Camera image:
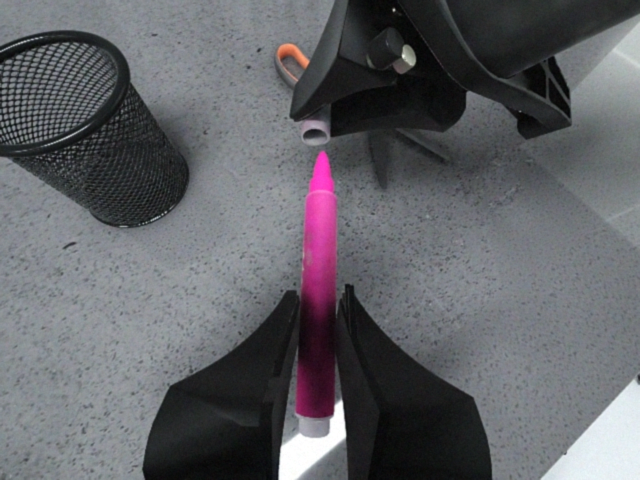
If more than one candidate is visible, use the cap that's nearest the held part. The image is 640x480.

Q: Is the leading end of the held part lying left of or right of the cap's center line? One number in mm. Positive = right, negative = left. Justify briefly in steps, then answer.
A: Leading end at [322, 152], cap at [315, 137]
Gap along the axis ≈ 9.5 mm
Pushed straight in, it lands at [323, 136]
Its miss has a component of 8.1 px right
Scale that way ≈ 1.95 px/mm
Offset = 8.1 / 1.95 = 4.2 mm
So: 4.2
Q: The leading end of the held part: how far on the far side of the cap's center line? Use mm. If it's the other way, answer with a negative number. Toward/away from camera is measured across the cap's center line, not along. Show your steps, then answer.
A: Leading end at [322, 152], cap at [315, 137]
Gap along the axis ≈ 9.5 mm
Pushed straight in, it lands at [323, 136]
Its miss has a component of 1.1 px toward the camera
Scale that way ≈ 1.27 px/mm
Offset = 1.1 / 1.27 = 0.9 mm
So: -0.9
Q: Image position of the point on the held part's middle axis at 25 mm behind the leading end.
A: [321, 197]
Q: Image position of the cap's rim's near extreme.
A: [315, 128]
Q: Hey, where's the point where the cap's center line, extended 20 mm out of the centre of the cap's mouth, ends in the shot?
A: [313, 170]
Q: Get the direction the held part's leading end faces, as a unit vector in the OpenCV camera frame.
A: [0.03, -0.95, 0.31]
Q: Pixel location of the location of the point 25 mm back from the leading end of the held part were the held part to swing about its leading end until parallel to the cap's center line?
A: [321, 196]
